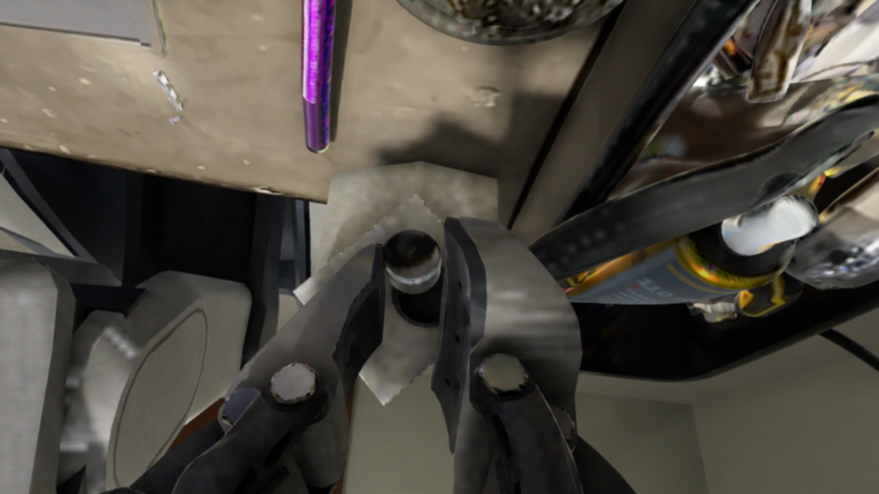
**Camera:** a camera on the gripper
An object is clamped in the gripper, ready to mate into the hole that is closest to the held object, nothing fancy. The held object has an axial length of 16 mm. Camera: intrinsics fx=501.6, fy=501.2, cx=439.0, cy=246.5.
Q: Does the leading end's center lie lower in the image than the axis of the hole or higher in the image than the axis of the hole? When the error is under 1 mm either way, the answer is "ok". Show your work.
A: Leading end at (413, 270), hole at (426, 294)
Gap along the axis ≈ 16.4 mm
Pushed straight in, it lands at (415, 279)
Its miss has a component of 15.0 px up in the image
Scale that way ≈ 3.25 px/mm
Offset = 15.0 / 3.25 = 4.6 mm
So: Higher
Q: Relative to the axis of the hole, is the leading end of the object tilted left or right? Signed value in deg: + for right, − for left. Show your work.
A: Leading end at (413, 270)
10 mm back along its center line: (412, 260)
If it were straight, that would be at (411, 263)
The difference has a component of 0.8 px right
At about 3.92 px/mm, that's 0.8 / 3.92 = 0.2 mm
Its back end leans asin(0.2 / 10) = 1° that way, so its leading end points left
So: -1
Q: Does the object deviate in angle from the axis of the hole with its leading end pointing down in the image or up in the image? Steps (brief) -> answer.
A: Leading end at (413, 270)
10 mm back along its center line: (412, 260)
If it were straight, that would be at (411, 263)
The difference has a component of 2.2 px up in the image
At about 3.84 px/mm, that's 2.2 / 3.84 = 0.6 mm
Its back end leans asin(0.6 / 10) = 3° that way, so its leading end points down in the image
So: Down
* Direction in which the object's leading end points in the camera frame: [-0.03, 0.28, 0.96]
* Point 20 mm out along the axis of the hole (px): (425, 284)
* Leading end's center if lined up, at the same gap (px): (425, 286)
